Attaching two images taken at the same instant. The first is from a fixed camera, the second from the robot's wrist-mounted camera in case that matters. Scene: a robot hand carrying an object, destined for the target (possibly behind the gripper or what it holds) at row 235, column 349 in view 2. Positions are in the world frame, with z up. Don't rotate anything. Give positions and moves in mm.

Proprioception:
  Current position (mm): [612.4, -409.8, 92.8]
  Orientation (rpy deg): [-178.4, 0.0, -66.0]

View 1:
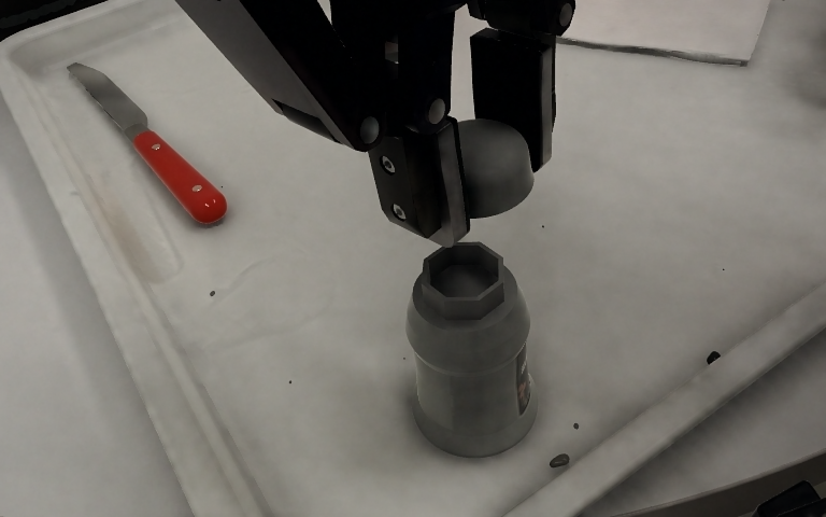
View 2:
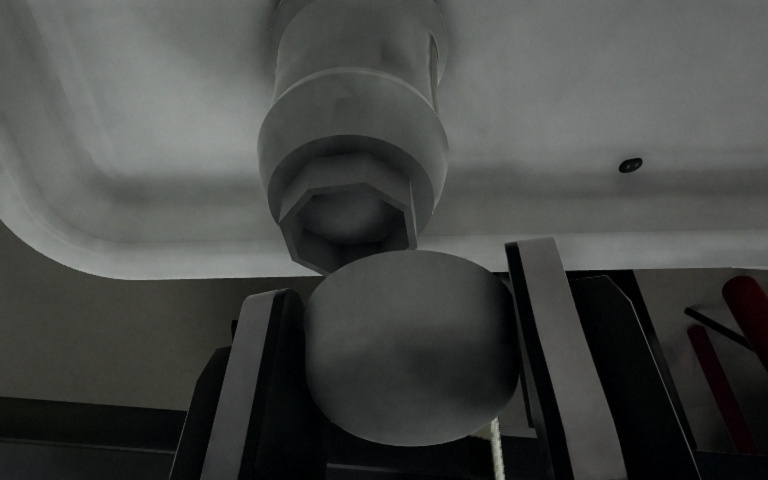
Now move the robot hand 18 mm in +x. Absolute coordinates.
[630.4, -409.8, 92.8]
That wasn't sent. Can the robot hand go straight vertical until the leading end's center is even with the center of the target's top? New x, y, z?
[612.4, -409.8, 68.4]
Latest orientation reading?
[-178.4, 0.0, -66.0]
